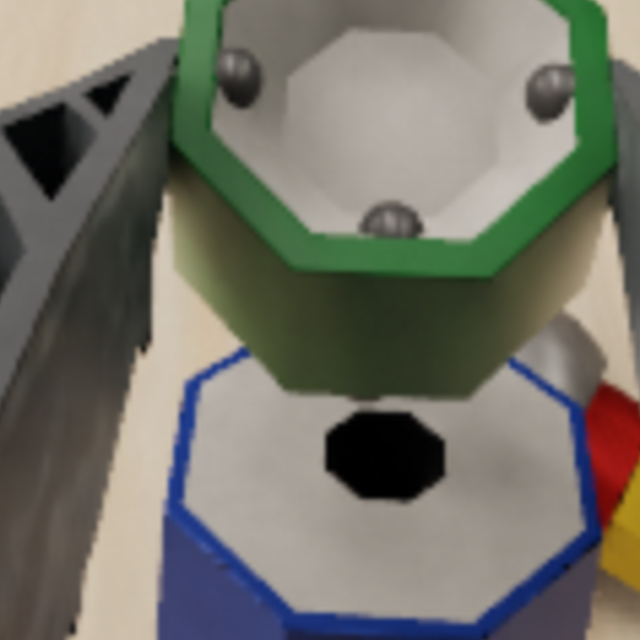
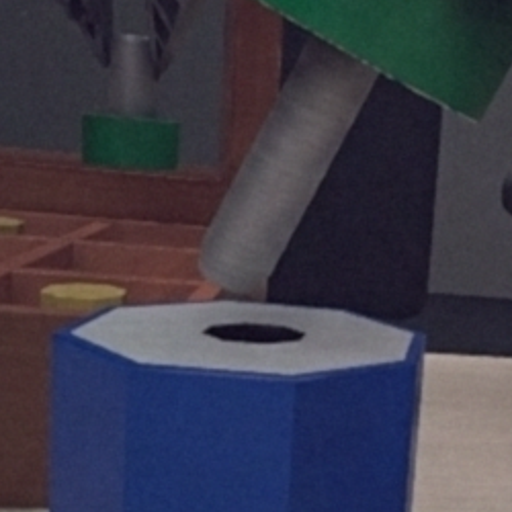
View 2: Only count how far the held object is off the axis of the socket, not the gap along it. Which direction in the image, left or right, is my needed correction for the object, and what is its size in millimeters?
Right, 3 mm

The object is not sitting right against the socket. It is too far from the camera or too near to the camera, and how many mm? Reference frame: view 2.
Too near to the camera, by 2 mm.

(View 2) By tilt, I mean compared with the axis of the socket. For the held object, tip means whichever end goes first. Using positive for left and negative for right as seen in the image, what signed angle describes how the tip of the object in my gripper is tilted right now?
23°

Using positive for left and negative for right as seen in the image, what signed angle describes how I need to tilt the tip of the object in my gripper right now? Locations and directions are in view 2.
-23°
